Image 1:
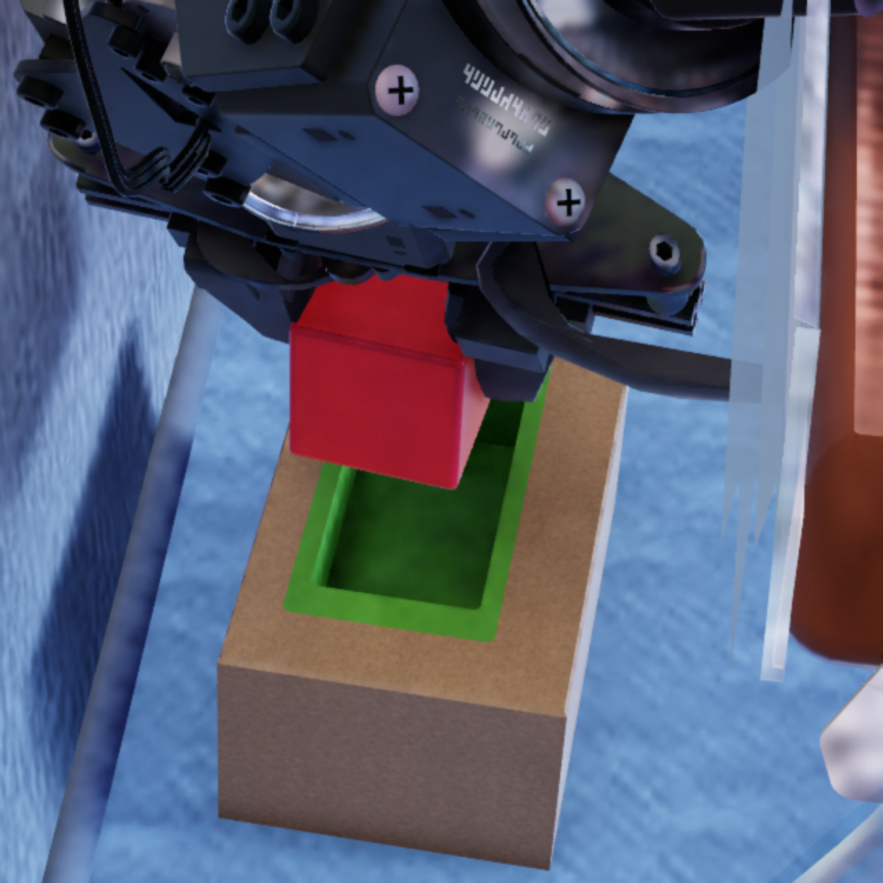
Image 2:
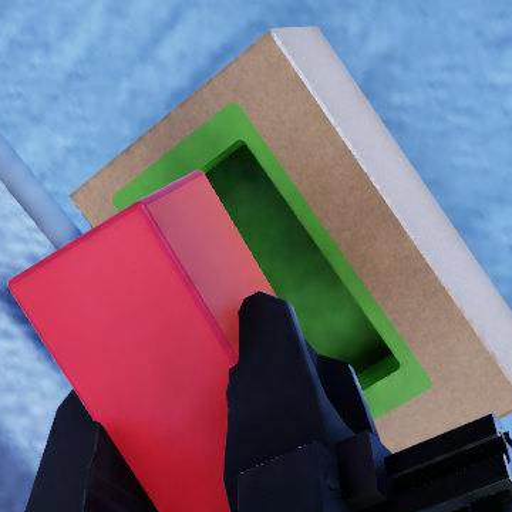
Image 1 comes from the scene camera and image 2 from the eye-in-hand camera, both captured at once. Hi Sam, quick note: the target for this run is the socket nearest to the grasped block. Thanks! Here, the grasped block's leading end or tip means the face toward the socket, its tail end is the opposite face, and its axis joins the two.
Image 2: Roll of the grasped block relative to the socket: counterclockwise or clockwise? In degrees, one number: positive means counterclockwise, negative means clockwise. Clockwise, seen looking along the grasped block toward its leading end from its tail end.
-6

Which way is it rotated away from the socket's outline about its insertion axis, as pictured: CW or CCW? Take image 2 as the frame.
CW

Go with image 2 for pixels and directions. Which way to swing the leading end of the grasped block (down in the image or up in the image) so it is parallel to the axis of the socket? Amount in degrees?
1 degree down

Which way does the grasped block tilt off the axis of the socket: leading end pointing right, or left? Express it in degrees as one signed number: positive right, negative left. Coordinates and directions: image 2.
-1

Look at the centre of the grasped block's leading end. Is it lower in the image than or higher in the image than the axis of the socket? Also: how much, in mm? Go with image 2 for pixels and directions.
1.6 mm lower

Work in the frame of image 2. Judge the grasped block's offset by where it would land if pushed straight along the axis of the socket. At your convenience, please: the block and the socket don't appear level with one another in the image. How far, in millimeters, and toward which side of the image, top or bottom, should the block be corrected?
Toward the top, 1.6 mm

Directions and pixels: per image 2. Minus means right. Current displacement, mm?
1.3 mm

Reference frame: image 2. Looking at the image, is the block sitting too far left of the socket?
Yes
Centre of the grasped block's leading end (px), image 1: (418, 358)
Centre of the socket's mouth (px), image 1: (423, 479)
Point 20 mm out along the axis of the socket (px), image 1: (428, 398)
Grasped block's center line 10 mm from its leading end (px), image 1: (420, 316)
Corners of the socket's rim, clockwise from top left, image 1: (371, 358), (529, 381), (479, 610), (309, 584)
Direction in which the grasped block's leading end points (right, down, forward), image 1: [-0.04, 0.71, 0.71]
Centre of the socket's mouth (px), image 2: (269, 290)
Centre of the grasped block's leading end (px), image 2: (221, 339)
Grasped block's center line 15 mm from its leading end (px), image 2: (195, 367)
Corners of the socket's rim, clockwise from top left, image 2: (139, 216), (241, 137), (402, 367), (294, 430)
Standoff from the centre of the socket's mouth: 29.7 mm
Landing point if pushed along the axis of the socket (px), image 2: (263, 296)
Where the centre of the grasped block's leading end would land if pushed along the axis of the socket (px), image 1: (412, 479)
